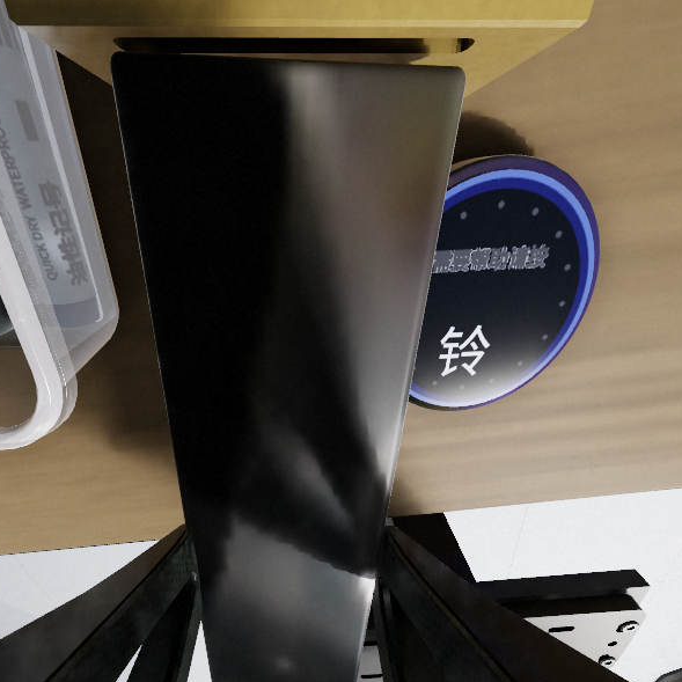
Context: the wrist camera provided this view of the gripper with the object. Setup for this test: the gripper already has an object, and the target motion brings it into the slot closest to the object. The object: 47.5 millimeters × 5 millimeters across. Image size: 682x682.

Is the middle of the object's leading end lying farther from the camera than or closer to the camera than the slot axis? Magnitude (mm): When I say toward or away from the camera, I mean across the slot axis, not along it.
closer, 3.1 mm
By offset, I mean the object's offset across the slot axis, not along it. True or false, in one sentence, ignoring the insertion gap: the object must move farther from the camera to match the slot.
True, it must move farther from the camera.
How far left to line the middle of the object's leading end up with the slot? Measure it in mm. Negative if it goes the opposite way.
-0.4
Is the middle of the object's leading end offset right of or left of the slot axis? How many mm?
left, 0.4 mm
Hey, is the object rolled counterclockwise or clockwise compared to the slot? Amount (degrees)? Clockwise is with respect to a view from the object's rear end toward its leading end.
clockwise, 2°
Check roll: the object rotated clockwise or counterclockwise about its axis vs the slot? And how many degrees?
clockwise, 2°
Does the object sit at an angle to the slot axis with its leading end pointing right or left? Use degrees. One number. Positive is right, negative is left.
1
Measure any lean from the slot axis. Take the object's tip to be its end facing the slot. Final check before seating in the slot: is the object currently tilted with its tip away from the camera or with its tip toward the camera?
It is tilted with its tip 4° away from the camera.
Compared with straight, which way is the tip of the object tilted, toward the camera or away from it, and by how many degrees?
Away from the camera, 4°
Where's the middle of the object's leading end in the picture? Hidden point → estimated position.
[291, 61]
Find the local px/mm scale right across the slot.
7.3
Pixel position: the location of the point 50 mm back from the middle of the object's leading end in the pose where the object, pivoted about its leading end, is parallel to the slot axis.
[293, 399]
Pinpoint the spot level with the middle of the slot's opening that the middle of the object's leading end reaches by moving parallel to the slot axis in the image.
[291, 37]
